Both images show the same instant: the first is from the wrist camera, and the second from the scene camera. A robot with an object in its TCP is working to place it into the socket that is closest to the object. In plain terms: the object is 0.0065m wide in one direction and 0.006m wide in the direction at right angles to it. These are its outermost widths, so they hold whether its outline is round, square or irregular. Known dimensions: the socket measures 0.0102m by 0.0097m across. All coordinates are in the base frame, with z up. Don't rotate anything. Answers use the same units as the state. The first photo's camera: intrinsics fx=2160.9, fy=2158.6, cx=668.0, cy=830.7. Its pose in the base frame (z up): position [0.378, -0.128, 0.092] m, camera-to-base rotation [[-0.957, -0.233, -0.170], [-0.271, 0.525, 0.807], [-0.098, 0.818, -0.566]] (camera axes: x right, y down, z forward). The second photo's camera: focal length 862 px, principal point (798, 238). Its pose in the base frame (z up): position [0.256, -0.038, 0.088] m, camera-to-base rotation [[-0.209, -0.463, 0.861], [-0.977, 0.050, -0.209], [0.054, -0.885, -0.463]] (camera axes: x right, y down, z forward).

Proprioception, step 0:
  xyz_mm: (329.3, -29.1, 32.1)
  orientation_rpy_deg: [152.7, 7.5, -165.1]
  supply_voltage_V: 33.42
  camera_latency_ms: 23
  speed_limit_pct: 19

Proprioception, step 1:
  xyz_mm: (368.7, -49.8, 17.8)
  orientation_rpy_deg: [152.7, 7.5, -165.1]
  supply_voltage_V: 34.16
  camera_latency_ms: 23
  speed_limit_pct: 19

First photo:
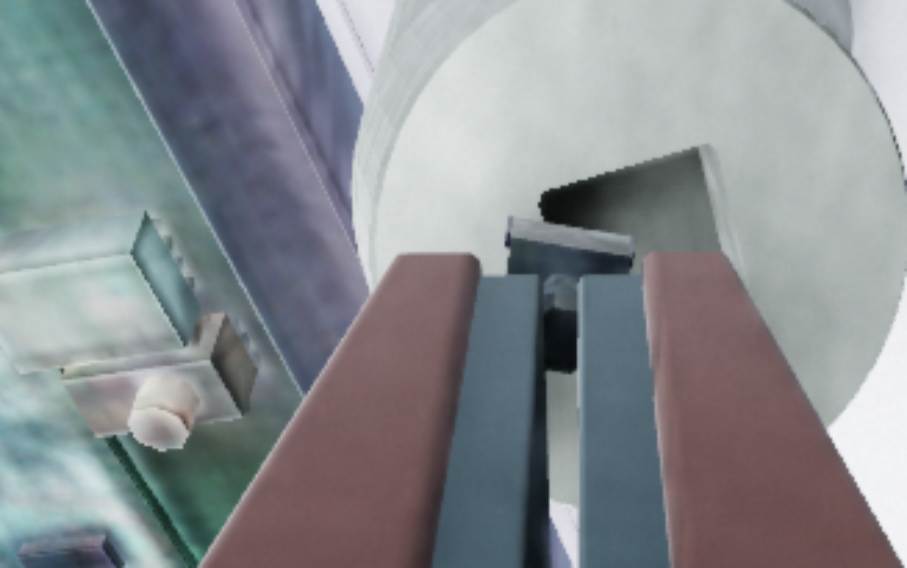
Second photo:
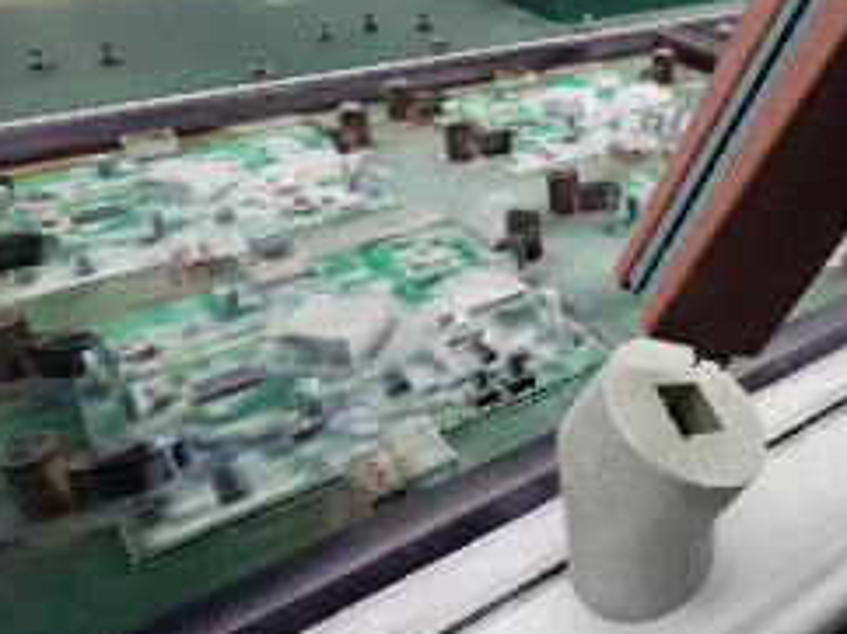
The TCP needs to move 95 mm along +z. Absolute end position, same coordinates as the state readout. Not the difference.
(368.7, -49.8, 112.8)
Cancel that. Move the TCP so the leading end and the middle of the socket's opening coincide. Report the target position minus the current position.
(-4.6, 2.6, -6.5)
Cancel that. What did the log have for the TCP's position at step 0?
(329.3, -29.1, 32.1)
